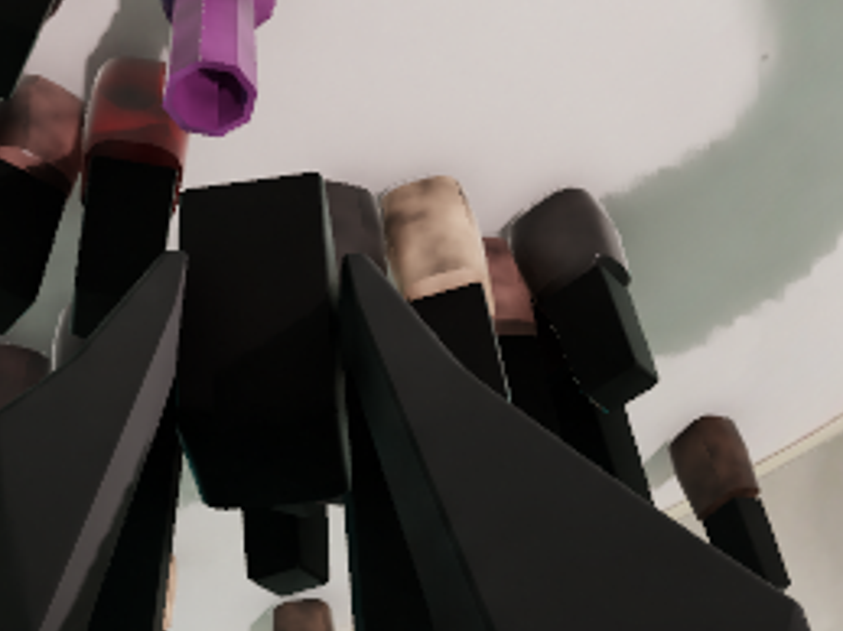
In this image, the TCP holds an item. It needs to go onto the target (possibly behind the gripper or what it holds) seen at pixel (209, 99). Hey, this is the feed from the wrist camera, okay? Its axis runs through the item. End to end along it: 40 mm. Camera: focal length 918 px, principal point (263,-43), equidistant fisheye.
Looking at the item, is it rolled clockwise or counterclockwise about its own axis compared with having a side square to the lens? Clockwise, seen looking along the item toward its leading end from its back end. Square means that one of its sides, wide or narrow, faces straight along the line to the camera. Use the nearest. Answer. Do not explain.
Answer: counterclockwise
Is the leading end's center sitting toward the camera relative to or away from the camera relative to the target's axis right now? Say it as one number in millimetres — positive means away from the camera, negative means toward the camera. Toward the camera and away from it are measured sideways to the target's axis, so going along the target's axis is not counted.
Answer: 6
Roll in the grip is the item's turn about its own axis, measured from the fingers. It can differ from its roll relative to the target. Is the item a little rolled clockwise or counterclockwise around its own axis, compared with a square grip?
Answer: counterclockwise
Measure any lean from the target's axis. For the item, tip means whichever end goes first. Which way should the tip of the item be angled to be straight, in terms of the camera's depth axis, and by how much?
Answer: Toward the camera, 4.7°
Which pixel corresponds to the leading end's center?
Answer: (260,236)
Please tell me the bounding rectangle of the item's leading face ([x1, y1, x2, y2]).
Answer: [176, 169, 338, 296]
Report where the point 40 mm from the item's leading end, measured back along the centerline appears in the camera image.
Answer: (267,469)
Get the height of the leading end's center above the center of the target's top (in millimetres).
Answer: 25 mm
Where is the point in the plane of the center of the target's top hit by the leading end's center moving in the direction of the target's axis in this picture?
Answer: (256,130)
